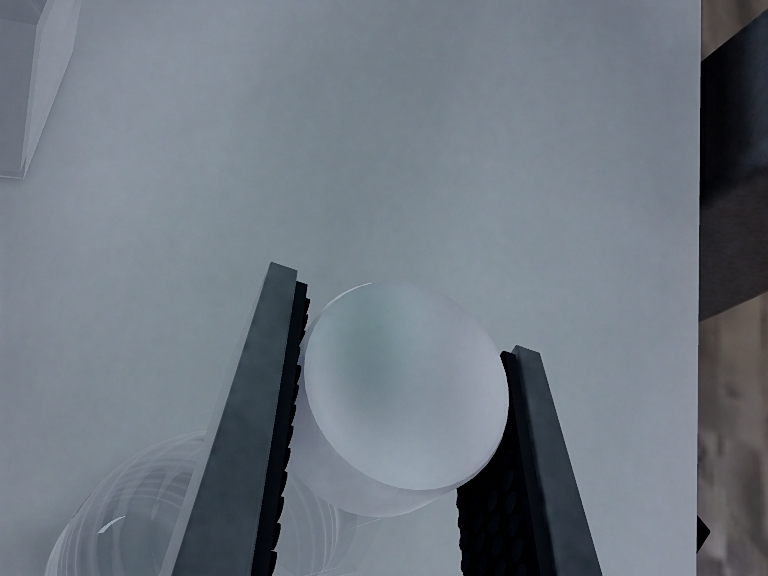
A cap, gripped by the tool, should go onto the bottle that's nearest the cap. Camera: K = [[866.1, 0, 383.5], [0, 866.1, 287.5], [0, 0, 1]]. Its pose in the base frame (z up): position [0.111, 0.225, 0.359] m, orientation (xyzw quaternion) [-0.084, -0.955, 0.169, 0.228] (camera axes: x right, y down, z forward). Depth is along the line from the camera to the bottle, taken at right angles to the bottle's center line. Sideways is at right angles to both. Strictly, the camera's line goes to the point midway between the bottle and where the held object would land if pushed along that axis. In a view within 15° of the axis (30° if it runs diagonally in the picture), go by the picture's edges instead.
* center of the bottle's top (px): (309, 501)
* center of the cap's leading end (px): (369, 417)
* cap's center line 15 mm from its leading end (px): (401, 387)
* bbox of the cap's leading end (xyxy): [271, 325, 459, 517]
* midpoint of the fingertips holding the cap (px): (384, 363)
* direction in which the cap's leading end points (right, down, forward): [-0.34, 0.42, 0.84]
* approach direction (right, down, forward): [-0.41, 0.36, 0.84]
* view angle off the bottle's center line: 21°
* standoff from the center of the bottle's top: 12.7 mm
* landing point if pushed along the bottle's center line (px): (340, 434)
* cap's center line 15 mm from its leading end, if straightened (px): (408, 393)
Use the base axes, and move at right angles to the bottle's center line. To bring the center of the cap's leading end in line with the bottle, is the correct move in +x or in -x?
+x
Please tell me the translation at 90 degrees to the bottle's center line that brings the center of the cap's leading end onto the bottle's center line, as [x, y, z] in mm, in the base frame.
[8.4, 10.3, 0.0]
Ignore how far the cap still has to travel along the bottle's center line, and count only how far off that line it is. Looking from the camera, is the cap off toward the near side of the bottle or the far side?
Far side
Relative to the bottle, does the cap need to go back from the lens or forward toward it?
Forward toward the lens, 10.8 mm.
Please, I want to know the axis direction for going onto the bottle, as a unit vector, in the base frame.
[0.00, 0.00, -1.00]
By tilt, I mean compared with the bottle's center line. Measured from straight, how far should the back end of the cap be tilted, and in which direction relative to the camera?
2°, away from the camera
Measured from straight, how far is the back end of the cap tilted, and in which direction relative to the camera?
2°, toward the camera
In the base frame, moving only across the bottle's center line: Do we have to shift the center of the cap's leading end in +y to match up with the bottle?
yes
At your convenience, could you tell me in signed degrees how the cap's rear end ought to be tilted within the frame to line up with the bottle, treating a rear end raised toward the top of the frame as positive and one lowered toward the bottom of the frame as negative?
-5°
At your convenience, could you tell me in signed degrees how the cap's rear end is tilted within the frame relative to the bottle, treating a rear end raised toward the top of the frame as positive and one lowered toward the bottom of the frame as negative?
+5°
